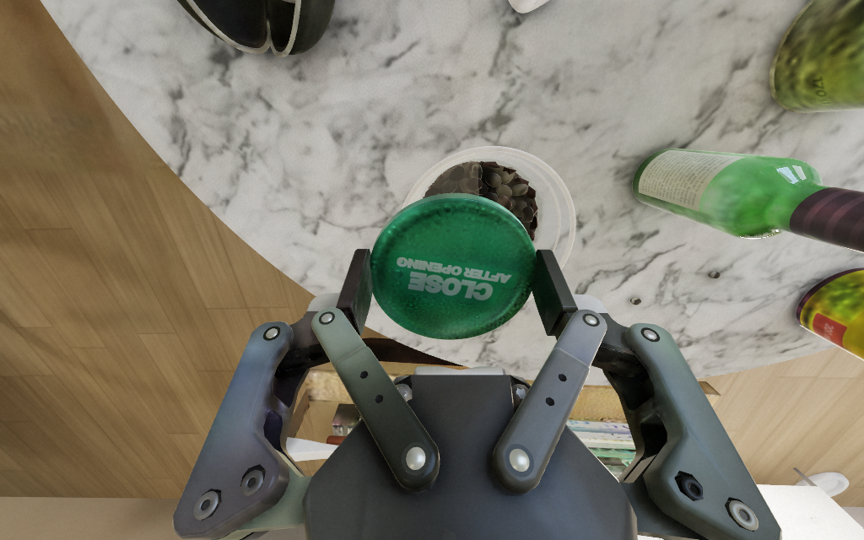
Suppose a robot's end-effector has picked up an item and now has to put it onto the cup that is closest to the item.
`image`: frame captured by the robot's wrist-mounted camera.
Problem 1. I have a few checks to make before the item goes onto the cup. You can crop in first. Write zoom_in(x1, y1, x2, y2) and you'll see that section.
zoom_in(210, 60, 630, 480)
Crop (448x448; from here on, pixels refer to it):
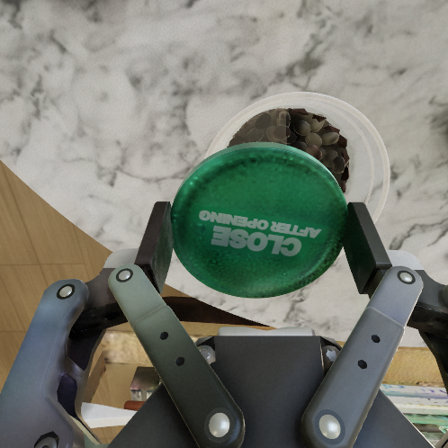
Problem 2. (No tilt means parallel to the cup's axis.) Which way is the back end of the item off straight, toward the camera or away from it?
Away from the camera, by 6°.
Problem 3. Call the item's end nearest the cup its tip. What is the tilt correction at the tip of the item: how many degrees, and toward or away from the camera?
6° away from the camera
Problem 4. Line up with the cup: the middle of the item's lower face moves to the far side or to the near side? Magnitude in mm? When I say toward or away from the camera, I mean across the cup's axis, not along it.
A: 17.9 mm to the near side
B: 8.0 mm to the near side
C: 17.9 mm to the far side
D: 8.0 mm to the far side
B
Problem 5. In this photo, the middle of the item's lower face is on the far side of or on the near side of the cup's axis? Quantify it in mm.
Far side, 8.0 mm
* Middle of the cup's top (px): [293, 194]
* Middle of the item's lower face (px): [257, 227]
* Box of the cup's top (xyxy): [198, 91, 391, 271]
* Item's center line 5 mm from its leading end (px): [257, 232]
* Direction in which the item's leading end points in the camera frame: [0.01, -0.53, 0.85]
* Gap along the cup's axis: 11.1 mm
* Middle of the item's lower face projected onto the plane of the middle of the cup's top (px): [256, 217]
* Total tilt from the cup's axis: 6°
